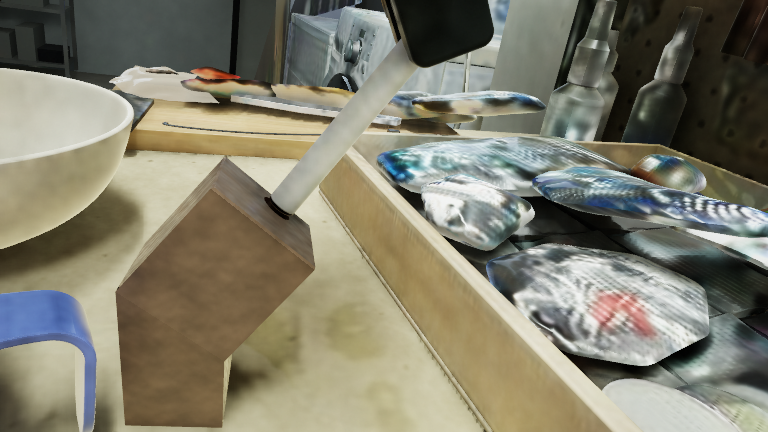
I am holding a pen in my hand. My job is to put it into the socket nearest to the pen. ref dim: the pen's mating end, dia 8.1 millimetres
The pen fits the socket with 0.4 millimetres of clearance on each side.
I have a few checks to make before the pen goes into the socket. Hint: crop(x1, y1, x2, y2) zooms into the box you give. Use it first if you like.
crop(240, 110, 370, 240)
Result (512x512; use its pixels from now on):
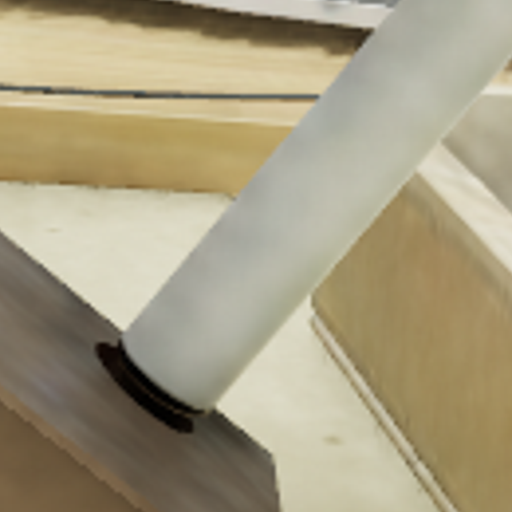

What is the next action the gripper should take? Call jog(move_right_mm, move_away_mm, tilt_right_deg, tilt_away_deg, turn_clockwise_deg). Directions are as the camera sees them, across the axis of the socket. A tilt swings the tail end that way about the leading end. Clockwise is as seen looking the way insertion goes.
jog(-0.4, -0.2, 3, 3, 0)

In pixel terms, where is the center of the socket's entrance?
[145, 387]

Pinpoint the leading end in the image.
[158, 383]

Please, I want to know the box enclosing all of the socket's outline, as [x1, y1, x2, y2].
[95, 342, 194, 433]

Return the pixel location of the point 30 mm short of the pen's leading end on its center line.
[433, 54]

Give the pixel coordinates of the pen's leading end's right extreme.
[203, 420]

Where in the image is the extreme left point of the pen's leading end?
[112, 345]

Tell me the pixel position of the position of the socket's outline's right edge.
[193, 431]

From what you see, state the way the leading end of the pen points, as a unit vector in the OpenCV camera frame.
[-0.65, 0.73, 0.18]

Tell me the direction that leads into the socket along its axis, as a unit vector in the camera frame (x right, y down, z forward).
[-0.70, 0.70, 0.13]

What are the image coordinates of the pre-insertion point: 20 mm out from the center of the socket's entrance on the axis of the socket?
[341, 182]

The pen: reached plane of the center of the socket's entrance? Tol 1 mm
yes

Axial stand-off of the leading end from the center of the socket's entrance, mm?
1 mm

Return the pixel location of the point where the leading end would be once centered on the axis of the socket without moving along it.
[153, 379]

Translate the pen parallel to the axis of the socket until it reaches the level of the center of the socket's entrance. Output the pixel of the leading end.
[150, 391]

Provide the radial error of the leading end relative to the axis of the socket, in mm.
0 mm
